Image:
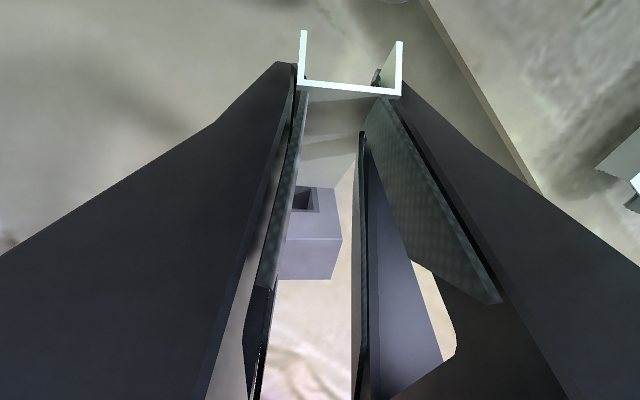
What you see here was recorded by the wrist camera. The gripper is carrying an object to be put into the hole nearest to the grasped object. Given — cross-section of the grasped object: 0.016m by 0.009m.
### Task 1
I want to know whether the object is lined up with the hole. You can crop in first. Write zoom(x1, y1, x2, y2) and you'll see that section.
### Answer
zoom(140, 0, 510, 370)
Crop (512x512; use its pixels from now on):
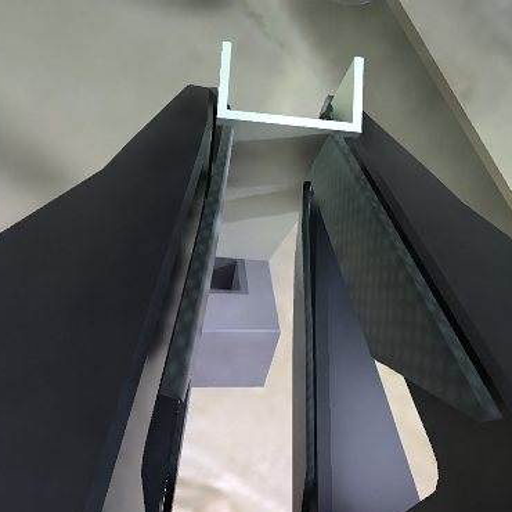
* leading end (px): (237,240)
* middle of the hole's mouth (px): (205,273)
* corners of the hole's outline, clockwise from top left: (171,257), (236,259), (240,290), (171,288)
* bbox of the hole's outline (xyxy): [171, 257, 240, 290]
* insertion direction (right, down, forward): [-0.15, 0.67, 0.73]
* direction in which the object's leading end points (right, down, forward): [-0.10, 0.16, 0.98]
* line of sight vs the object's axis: 14 degrees
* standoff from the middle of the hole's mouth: 19.2 mm
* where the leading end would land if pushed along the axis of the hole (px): (228,291)

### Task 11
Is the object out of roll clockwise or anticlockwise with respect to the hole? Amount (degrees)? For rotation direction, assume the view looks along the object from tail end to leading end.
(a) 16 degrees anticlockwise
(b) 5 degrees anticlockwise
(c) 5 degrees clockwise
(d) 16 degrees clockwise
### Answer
c

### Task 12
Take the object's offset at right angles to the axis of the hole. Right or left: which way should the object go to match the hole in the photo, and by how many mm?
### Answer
Left, 6.9 mm

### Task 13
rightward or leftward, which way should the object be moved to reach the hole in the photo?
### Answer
leftward

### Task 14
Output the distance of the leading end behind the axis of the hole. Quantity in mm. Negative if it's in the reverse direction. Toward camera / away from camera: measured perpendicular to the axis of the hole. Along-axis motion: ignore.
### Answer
-5.3

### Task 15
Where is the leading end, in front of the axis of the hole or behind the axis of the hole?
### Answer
in front

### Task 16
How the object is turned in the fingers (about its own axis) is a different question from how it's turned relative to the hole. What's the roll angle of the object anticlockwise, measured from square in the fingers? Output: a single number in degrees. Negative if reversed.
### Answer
2

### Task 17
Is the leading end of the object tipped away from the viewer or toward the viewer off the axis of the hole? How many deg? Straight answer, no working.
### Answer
away, 33 degrees

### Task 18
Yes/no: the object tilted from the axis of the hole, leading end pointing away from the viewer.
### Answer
yes
